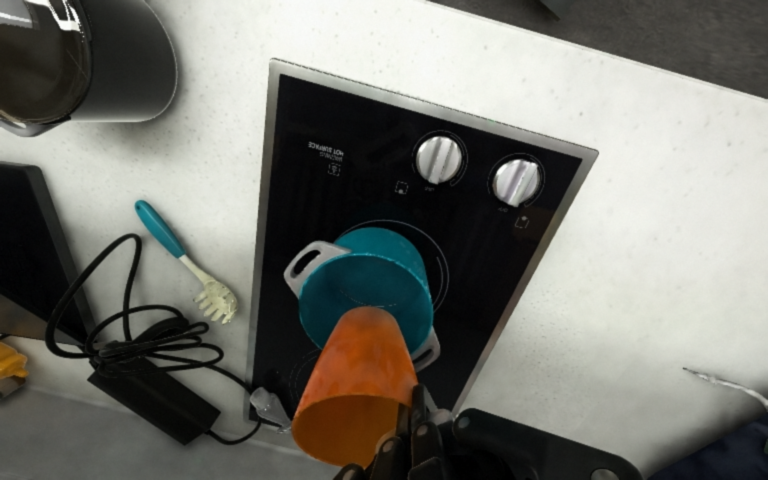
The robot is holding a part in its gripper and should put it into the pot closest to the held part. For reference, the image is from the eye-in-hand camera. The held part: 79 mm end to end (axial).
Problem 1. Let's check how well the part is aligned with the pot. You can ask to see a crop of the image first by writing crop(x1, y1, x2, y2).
crop(220, 160, 530, 470)
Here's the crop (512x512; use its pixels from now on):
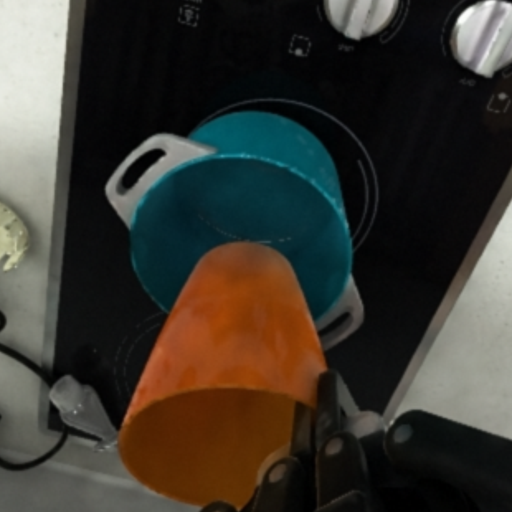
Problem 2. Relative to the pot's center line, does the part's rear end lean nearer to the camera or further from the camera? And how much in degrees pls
further, 6°
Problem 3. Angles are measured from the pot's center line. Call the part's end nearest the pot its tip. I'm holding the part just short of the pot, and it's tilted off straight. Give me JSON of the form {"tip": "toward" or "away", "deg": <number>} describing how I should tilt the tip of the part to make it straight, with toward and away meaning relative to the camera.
{"tip": "away", "deg": 6}
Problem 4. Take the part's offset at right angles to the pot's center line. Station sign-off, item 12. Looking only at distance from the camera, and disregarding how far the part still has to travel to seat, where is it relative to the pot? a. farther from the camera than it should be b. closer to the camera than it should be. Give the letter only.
a
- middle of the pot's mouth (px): [238, 256]
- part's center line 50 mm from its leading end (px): [237, 374]
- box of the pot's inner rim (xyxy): [133, 157, 348, 338]
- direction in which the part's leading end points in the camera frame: [0.00, -0.47, 0.88]
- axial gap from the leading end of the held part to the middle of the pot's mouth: 6 mm
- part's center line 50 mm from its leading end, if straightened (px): [227, 364]
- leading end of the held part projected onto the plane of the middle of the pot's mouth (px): [245, 271]
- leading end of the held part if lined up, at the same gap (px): [237, 263]
